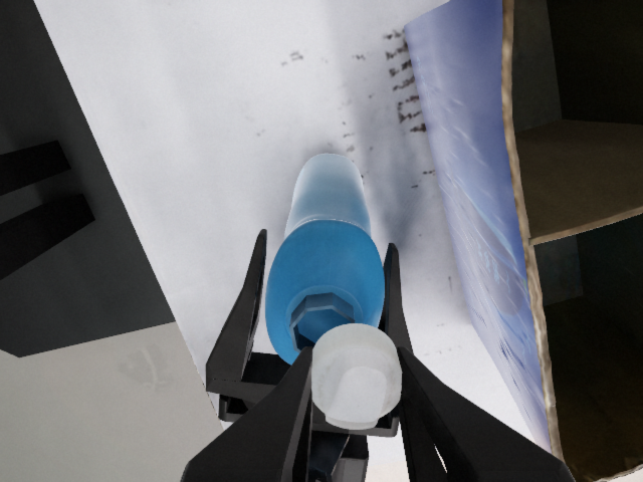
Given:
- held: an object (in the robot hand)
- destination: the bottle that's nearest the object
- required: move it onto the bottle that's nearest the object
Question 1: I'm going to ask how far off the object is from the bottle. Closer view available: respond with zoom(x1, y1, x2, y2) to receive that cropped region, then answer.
zoom(280, 250, 490, 460)
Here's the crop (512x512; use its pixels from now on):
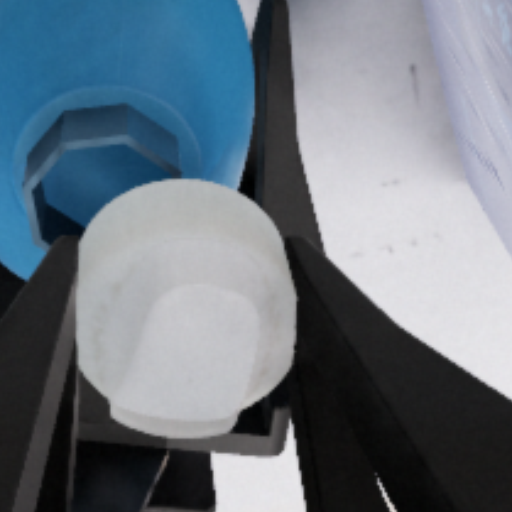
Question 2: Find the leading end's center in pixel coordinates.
(180, 269)
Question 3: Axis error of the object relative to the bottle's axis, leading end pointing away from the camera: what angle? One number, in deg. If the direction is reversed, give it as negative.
-1
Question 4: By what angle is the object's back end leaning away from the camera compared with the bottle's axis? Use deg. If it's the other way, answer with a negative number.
1
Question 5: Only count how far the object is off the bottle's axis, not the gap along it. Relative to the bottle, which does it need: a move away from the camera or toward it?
toward
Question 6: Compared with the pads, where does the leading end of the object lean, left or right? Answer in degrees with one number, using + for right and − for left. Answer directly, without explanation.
0
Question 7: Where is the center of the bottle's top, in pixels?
(105, 207)
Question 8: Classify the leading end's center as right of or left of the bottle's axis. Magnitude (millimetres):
right, 11.3 mm
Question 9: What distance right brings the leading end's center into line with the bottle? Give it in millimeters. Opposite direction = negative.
-11.3
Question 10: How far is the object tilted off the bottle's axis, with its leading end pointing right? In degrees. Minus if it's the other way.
0
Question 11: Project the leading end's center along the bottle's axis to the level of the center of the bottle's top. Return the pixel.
(177, 233)
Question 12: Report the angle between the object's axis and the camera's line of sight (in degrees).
37 degrees
